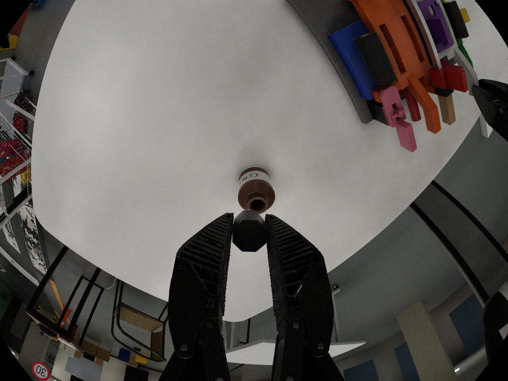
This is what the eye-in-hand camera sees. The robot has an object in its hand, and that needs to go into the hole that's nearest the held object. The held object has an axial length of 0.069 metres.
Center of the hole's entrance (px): (257,205)
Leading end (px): (248,210)
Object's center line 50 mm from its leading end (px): (249,227)
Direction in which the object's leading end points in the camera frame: [-0.04, -0.14, 0.99]
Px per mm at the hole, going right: 1.0
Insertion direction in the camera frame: [-0.06, -0.53, 0.85]
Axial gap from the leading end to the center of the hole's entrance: 9.3 mm
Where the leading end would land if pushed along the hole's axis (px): (247,205)

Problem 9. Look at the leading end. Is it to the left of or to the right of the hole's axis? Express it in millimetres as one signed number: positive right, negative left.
-9.7

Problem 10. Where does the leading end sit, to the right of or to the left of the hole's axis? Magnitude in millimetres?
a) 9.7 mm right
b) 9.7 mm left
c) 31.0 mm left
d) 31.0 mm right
b

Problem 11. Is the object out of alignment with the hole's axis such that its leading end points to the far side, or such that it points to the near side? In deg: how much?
Far side, 24°

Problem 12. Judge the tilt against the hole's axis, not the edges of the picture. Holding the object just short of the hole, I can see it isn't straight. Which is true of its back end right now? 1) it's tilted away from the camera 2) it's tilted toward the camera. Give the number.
2

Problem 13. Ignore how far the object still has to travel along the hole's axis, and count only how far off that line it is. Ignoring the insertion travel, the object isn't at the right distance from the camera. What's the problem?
It's too close to the camera.

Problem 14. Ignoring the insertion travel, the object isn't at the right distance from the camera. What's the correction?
Move it farther from the camera.
